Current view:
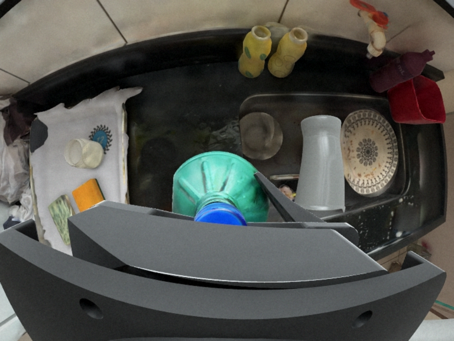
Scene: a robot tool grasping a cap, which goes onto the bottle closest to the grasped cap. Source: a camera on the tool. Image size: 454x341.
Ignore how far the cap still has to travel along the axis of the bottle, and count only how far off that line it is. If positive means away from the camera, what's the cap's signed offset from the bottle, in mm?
+4.6 mm
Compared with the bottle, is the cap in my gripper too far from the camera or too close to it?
It's too far from the camera.
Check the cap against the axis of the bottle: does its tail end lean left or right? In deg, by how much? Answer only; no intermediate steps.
0 degrees
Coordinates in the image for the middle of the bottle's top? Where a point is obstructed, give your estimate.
(217, 220)
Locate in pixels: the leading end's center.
(219, 228)
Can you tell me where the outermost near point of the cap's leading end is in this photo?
(218, 202)
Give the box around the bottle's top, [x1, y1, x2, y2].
[196, 200, 238, 240]
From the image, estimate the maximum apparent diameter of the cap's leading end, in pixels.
53 px
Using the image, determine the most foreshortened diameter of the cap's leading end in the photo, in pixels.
51 px
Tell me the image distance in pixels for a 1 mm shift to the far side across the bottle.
1.5
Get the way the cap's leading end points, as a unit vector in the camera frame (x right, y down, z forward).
[-0.05, 0.09, 0.99]
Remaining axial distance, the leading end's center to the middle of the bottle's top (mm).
Hard to tell when looking along the axis: roughly 0 to 8 mm. A look from the side would help.
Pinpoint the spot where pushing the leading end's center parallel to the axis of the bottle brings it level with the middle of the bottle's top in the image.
(219, 227)
